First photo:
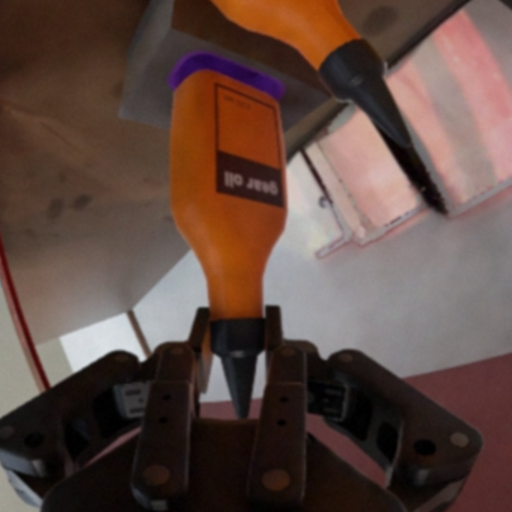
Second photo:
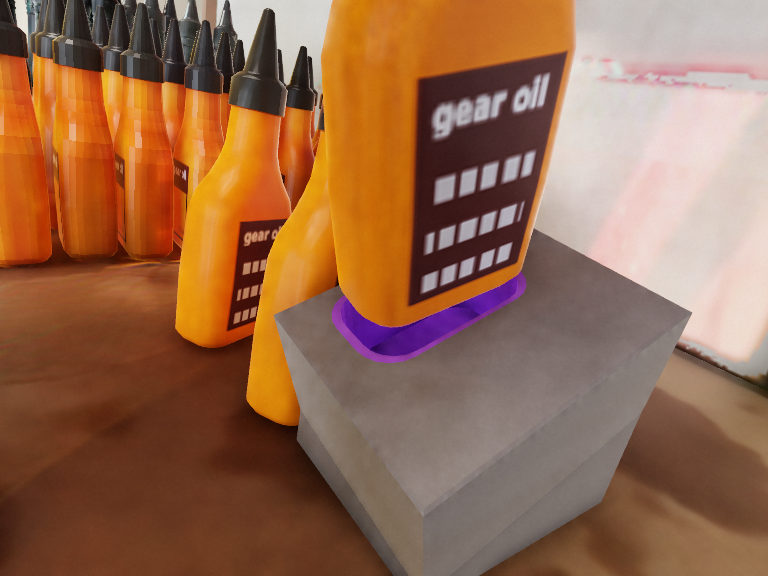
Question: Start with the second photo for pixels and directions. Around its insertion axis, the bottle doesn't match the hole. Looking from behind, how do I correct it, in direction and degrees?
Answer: Counter-clockwise by 4°
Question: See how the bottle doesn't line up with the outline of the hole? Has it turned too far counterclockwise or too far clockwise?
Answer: clockwise
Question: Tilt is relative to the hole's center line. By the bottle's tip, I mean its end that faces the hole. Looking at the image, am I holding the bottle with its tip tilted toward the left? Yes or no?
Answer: Yes
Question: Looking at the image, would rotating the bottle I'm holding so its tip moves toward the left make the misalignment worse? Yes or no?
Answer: Yes
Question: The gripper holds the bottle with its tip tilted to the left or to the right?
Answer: The tip is tilted to the left.
